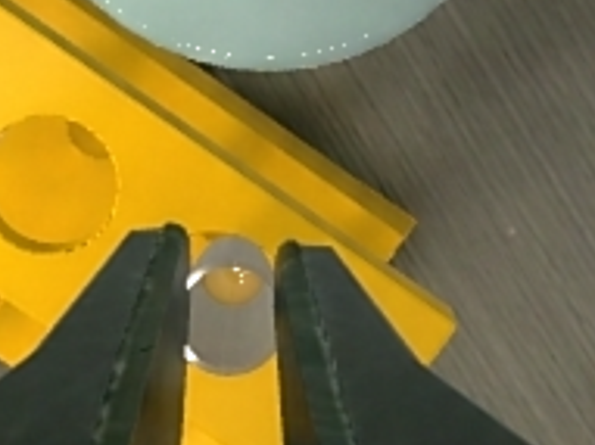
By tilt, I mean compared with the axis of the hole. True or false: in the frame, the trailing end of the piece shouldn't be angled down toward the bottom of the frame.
False
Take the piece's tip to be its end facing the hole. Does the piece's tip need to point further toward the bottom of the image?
No
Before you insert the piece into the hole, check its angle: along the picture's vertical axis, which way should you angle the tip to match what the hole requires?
Up
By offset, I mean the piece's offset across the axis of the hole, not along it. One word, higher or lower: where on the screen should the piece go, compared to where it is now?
lower
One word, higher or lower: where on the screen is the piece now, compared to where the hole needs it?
higher
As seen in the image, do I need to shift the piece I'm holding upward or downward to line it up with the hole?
downward
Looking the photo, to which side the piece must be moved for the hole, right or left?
Left
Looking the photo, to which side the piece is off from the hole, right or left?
Right
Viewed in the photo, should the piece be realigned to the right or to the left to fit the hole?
Left
